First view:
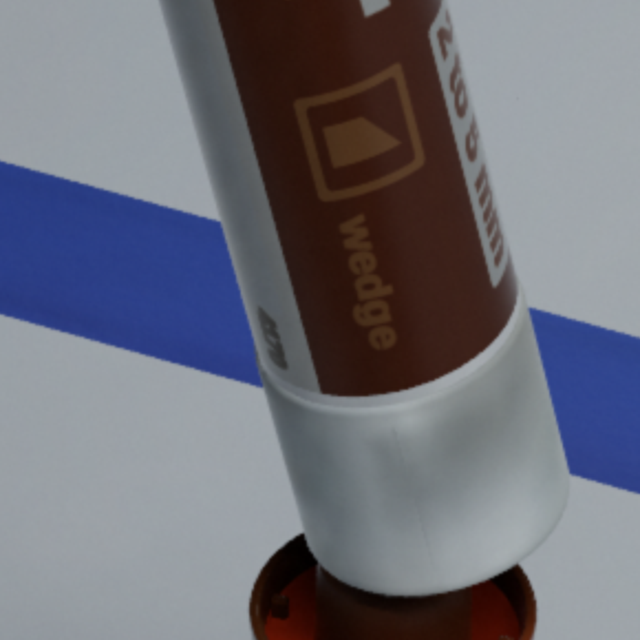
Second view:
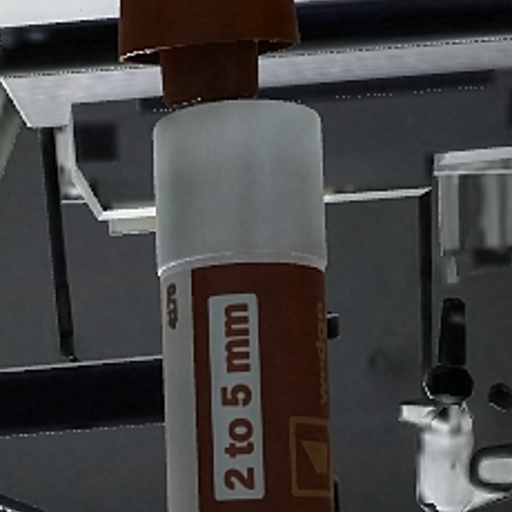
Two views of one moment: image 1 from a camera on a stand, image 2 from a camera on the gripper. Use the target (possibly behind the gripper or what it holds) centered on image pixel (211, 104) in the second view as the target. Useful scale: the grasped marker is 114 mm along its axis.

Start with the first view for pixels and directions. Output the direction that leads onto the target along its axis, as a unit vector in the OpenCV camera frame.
[-0.07, 0.74, 0.67]

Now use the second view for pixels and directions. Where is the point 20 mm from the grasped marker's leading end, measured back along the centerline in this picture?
(242, 308)

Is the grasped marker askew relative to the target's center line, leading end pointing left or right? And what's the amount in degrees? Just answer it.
Right, 1°

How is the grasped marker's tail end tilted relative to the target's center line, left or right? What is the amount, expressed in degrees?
Left, 1°

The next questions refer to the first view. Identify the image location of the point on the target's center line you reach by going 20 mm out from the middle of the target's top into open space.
(399, 318)

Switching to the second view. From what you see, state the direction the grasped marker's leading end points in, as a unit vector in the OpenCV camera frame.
[-0.02, -1.00, 0.09]

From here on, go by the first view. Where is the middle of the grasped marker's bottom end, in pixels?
(438, 508)

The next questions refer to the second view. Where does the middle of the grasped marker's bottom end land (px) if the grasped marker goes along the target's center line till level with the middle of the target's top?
(235, 104)

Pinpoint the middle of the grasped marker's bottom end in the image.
(236, 123)

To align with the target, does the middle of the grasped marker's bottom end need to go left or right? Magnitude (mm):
Left, 2.5 mm

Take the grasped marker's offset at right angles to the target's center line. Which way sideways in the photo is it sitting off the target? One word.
right

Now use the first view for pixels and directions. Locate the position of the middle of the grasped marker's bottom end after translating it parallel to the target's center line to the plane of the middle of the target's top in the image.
(437, 531)

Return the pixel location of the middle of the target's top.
(394, 548)

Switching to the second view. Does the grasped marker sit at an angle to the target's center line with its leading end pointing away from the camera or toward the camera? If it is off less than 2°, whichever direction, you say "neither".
Away

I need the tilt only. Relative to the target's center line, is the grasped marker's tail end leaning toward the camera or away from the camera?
Toward

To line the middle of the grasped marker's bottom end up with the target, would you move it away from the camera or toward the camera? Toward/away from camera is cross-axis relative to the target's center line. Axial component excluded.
Toward

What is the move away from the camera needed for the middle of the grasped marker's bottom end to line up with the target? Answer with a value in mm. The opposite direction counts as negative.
-2.2

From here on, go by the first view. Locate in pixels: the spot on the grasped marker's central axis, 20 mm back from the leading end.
(375, 271)

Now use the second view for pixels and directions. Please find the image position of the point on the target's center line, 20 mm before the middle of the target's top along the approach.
(222, 294)

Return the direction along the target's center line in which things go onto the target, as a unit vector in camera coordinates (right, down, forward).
[-0.07, -0.99, -0.13]
